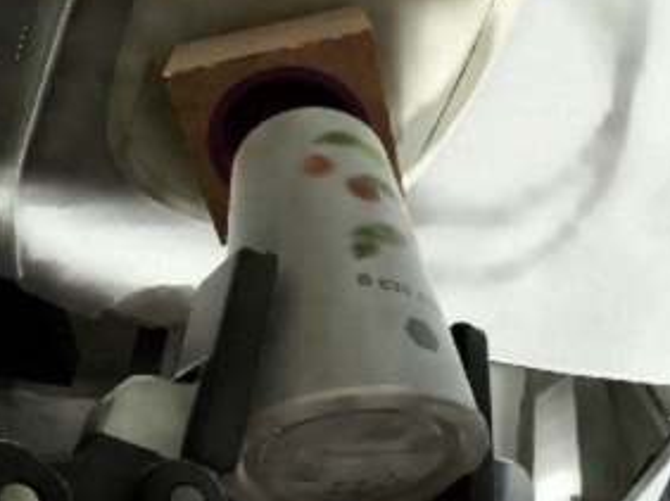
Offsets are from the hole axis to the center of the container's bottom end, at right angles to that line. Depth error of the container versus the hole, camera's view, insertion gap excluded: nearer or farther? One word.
nearer
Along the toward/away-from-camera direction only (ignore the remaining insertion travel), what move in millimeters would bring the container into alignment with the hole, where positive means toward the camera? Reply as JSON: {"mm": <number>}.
{"mm": -4.9}
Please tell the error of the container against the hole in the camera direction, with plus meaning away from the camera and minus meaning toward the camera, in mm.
-4.9 mm
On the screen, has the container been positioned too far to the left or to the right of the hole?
It has been positioned too far to the right.
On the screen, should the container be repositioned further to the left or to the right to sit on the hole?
It should be repositioned further to the left.
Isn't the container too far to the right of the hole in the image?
Yes
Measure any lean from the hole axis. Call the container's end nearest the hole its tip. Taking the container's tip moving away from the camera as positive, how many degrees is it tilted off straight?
-3°
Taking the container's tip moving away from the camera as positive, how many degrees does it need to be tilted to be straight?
3°
